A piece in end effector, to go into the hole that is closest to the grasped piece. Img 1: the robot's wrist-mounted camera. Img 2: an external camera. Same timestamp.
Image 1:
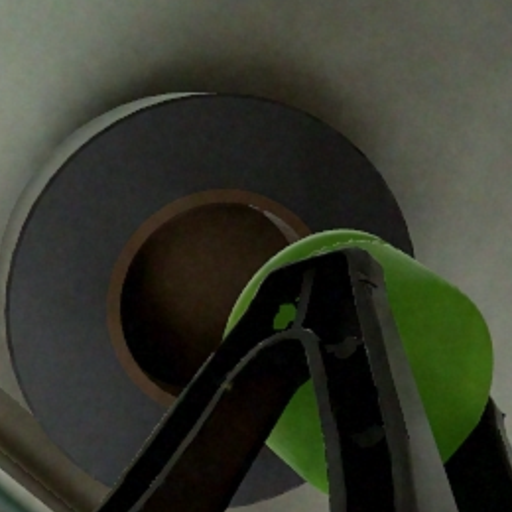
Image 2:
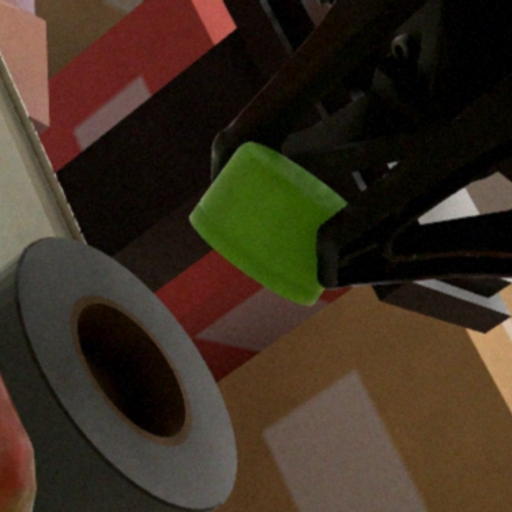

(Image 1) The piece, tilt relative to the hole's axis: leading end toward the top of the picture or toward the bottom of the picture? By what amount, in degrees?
14° up
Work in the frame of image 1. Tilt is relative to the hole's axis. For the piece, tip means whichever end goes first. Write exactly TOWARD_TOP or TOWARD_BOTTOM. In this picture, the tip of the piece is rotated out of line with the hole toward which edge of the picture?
TOWARD_TOP
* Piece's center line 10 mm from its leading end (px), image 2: (280, 219)
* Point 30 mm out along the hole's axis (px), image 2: (243, 289)
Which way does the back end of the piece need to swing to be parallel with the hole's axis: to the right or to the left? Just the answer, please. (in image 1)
Left
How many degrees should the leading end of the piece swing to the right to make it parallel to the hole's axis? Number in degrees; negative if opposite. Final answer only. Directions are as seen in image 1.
+14
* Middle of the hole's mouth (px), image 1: (223, 304)
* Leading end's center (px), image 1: (320, 335)
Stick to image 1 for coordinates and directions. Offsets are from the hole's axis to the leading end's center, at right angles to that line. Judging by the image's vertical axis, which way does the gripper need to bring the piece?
Down
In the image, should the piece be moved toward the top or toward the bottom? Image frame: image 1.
Bottom
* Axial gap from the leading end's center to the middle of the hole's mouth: 36.0 mm
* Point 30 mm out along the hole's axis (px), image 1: (275, 340)
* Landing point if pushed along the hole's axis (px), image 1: (250, 293)
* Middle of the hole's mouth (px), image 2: (132, 369)
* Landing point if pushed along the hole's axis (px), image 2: (116, 358)
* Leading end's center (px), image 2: (250, 261)
